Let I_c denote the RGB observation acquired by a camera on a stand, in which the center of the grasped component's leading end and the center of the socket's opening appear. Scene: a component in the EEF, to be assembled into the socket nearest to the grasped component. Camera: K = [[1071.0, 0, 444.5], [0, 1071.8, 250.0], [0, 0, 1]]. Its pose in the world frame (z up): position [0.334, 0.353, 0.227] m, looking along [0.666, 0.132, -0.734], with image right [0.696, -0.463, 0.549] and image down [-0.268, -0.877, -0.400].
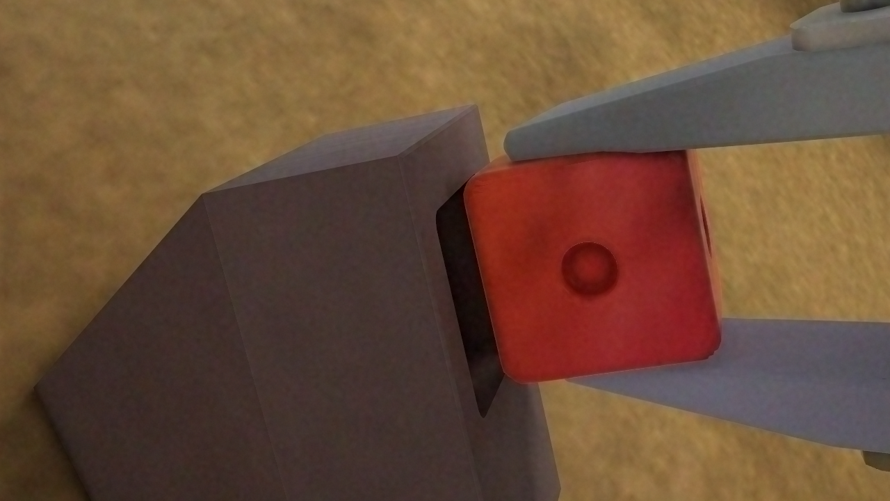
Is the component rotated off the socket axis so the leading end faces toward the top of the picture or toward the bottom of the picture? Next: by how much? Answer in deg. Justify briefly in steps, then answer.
Leading end at (500, 261)
30 mm back along its center line: (681, 231)
If it were straight, that would be at (682, 231)
The difference has a component of 0.9 px toward the top of the picture
At about 6.28 px/mm, that's 0.9 / 6.28 = 0.1 mm
Its tail end leans asin(0.1 / 30) = 0° that way
Final answer: 0°
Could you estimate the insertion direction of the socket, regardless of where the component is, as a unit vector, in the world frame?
[-0.53, 0.33, -0.78]
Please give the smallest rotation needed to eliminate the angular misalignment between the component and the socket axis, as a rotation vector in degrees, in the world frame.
[0, 1, 0]
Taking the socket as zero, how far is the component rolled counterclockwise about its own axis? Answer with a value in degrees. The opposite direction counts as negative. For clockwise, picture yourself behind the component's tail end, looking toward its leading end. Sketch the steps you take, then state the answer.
Across its leading end, its midline runs from (479, 165) to (521, 354)
Matched to the socket, that would run from (479, 166) to (522, 353)
So it's rolled about 1° clockwise
Final answer: -1
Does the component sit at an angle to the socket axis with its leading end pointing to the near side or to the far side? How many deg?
1° to the far side
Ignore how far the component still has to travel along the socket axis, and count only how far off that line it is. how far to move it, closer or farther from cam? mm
farther, 1.3 mm
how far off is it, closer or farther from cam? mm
closer, 1.3 mm
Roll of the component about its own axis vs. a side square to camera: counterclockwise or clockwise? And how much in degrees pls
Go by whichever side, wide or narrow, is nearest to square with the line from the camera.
12° counterclockwise
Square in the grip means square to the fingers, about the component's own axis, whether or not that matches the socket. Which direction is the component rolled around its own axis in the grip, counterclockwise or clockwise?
clockwise
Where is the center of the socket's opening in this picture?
(479, 288)
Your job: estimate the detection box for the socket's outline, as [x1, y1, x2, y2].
[433, 170, 516, 424]
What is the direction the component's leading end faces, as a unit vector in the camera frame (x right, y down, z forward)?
[-0.94, 0.16, 0.29]
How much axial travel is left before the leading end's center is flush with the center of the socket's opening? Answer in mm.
4.7 mm
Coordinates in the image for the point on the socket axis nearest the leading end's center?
(506, 284)
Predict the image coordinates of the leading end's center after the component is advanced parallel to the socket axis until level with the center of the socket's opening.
(473, 266)
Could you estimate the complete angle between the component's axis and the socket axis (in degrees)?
1
